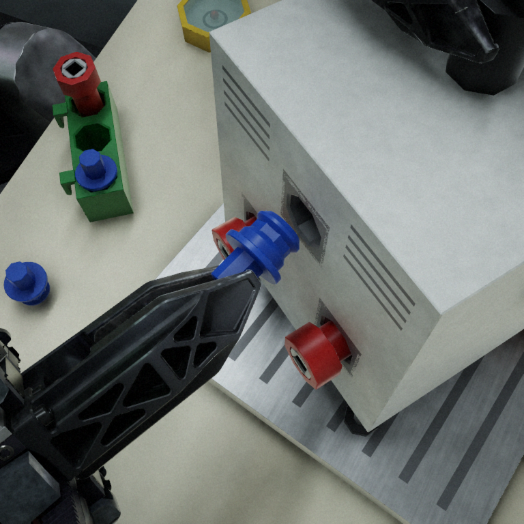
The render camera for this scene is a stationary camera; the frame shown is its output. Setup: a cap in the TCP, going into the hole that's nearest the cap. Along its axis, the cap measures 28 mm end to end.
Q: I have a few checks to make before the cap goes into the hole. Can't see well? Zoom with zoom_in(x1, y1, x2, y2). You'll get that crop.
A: zoom_in(160, 140, 350, 330)
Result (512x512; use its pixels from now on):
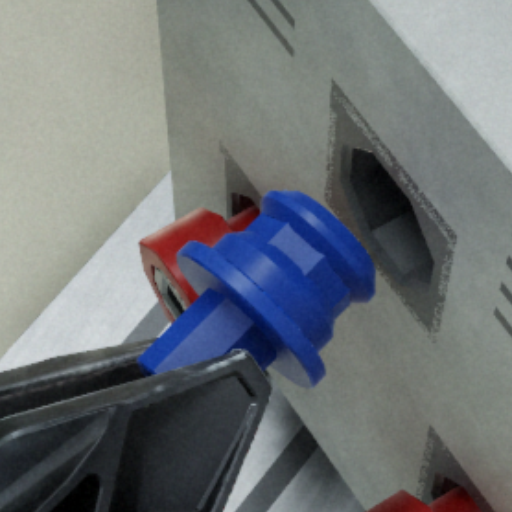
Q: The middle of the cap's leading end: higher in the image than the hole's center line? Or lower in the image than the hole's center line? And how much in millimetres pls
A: higher, 1.6 mm
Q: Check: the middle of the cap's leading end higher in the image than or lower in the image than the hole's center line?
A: higher
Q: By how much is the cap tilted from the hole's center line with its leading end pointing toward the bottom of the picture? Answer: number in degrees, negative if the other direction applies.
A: -16
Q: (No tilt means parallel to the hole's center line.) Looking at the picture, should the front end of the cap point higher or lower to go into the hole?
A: lower
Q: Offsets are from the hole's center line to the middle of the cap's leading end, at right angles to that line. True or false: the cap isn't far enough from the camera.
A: True
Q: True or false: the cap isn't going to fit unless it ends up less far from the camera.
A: False
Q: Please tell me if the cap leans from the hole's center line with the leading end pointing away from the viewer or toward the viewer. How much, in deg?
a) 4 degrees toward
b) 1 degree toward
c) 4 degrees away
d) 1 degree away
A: a
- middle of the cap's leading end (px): [331, 233]
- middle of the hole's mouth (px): [386, 217]
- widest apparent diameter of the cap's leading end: 140 px
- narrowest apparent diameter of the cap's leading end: 33 px
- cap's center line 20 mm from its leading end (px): [216, 349]
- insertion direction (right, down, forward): [0.85, -0.47, 0.25]
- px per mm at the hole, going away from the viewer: 2.6
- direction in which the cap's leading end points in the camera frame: [0.69, -0.70, 0.17]
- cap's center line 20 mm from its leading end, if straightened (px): [190, 309]
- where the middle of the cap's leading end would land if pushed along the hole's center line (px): [402, 194]
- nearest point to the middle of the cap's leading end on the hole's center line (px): [318, 254]
